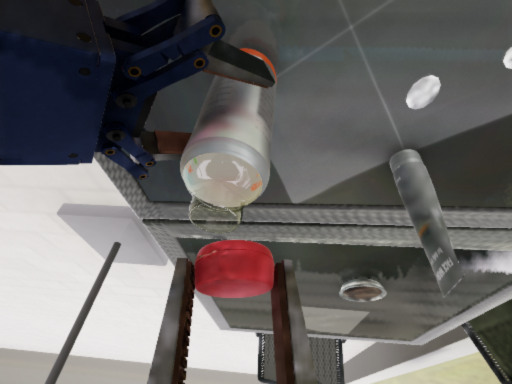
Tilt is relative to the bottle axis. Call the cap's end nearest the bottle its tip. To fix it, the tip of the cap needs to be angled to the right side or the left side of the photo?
It needs to be angled to the right side.

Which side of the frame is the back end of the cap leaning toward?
Right

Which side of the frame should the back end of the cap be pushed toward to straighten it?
Left

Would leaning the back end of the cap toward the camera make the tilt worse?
No

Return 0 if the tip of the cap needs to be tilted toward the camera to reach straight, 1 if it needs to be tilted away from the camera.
1

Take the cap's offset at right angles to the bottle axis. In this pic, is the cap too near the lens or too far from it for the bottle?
Too near

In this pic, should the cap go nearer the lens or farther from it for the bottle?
Farther

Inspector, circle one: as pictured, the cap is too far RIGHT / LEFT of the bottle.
Right

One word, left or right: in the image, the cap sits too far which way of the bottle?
right

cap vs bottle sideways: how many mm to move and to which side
15 mm, left
